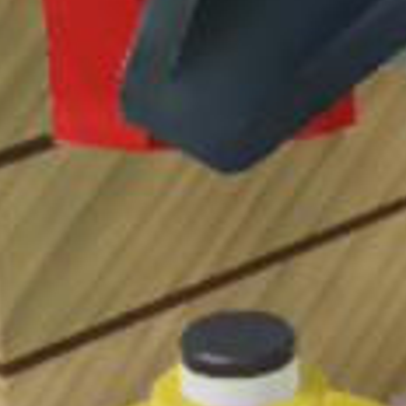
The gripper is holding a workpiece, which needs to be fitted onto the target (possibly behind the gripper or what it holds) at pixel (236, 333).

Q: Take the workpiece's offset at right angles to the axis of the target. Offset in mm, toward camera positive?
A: -6.4 mm

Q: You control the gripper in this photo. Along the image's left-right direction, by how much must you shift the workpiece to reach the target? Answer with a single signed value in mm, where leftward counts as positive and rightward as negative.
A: -1.6 mm

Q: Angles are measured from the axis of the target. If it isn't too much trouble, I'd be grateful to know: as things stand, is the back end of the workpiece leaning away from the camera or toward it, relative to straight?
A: Away
